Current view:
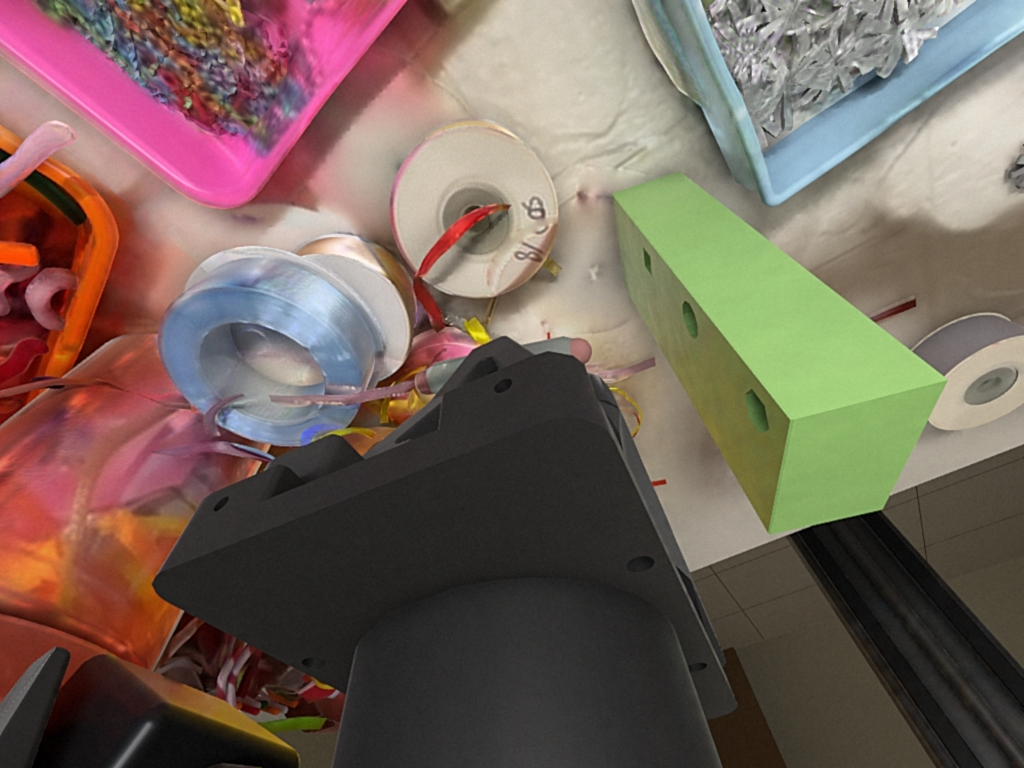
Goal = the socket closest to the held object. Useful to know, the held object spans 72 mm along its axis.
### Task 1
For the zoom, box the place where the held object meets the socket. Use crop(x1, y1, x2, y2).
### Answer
crop(550, 250, 790, 490)
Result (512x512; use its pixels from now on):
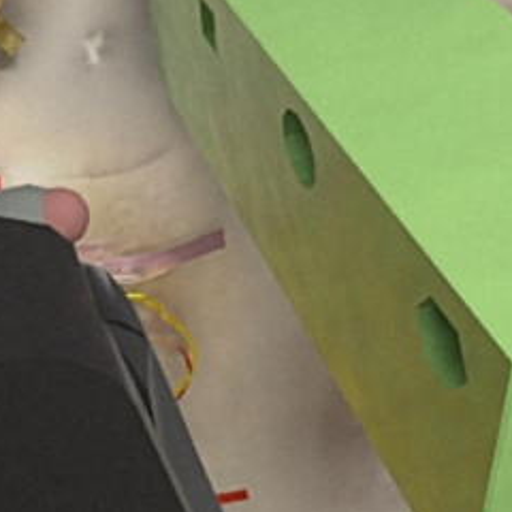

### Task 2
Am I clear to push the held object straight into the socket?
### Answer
No. Swing the held object's tail end 5° down in the image and 22° towards the camera, pivoting on its leading end. Shift the held object 4 mm away from the camera. Then slide it straight in.
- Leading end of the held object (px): (87, 211)
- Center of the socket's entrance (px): (298, 149)
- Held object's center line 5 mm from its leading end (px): (55, 218)
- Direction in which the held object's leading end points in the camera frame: [0.87, -0.15, -0.47]
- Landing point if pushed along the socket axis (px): (306, 148)
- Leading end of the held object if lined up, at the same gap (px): (84, 210)
